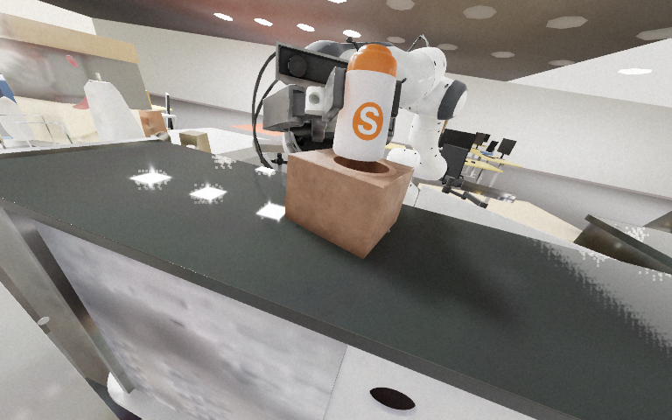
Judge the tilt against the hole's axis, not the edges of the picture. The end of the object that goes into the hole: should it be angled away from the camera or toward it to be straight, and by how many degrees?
Away from the camera, 2°

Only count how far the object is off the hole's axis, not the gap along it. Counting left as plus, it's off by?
3.9 mm

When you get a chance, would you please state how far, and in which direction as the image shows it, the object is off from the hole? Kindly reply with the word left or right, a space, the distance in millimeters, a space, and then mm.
left 3.9 mm

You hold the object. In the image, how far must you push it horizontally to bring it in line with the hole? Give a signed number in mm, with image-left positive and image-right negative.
-3.9 mm

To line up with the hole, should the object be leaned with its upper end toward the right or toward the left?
Its upper end should be leaned toward the right.
